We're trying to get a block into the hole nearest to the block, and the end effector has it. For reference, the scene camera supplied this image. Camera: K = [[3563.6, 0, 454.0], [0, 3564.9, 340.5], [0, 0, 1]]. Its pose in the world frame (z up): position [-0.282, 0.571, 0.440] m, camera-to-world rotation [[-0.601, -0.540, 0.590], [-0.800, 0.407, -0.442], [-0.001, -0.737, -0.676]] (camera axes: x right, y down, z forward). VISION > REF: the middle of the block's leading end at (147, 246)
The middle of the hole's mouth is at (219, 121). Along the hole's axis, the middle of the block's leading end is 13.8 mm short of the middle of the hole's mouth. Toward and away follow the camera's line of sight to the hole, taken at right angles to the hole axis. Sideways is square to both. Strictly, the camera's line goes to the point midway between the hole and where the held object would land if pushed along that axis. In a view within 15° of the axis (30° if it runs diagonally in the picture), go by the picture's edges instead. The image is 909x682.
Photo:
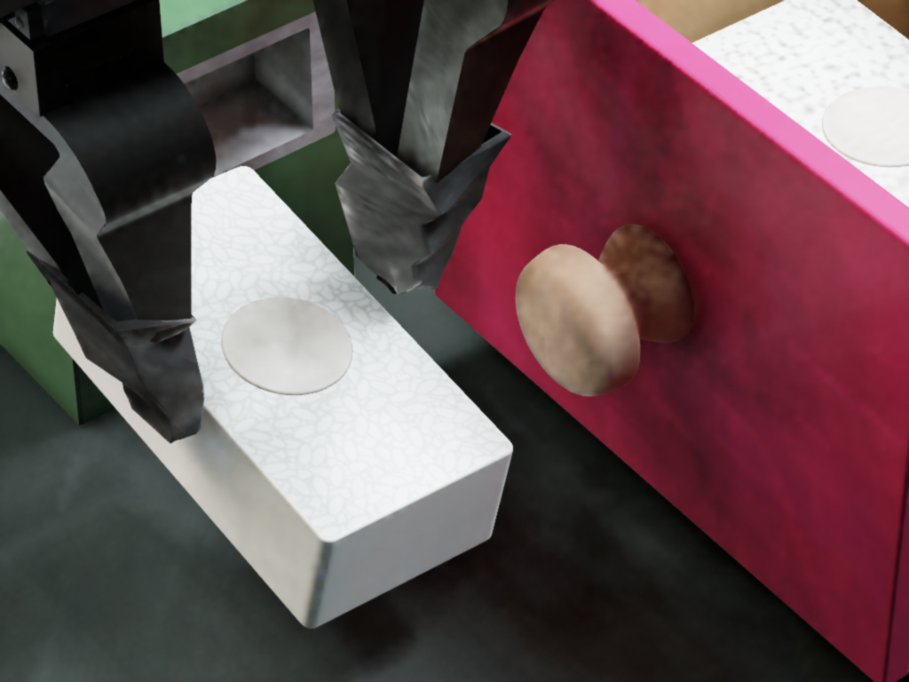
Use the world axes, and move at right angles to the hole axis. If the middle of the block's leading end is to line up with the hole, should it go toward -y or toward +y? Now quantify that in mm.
23.4 mm -y

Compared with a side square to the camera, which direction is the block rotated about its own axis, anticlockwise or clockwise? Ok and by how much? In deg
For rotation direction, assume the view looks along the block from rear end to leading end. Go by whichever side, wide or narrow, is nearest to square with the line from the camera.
33 degrees clockwise

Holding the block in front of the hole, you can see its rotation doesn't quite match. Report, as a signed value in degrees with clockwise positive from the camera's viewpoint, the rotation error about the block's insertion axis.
+5 degrees

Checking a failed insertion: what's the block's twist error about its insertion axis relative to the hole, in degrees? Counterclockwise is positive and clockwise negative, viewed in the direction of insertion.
-5°

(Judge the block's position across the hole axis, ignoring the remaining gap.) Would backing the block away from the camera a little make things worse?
No

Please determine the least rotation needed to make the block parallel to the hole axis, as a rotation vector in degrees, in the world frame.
[0, 9, -1]

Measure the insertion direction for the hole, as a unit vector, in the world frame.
[1.00, 0.00, 0.00]

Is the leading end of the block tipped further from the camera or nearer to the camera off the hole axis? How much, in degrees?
8 degrees nearer

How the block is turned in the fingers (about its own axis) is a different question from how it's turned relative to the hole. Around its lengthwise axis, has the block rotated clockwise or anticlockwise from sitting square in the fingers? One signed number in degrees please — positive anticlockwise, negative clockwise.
-6

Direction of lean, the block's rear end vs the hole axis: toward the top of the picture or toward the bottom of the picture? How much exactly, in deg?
4 degrees down

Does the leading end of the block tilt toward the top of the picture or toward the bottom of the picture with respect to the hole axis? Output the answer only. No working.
Up
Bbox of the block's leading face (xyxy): [48, 160, 245, 332]
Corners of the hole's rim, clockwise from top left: (119, 112), (309, 27), (313, 130), (128, 216)
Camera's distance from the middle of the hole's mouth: 58.3 cm
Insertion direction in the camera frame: [-0.60, -0.54, 0.59]
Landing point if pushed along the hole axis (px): (100, 201)
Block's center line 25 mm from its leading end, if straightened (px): (236, 331)
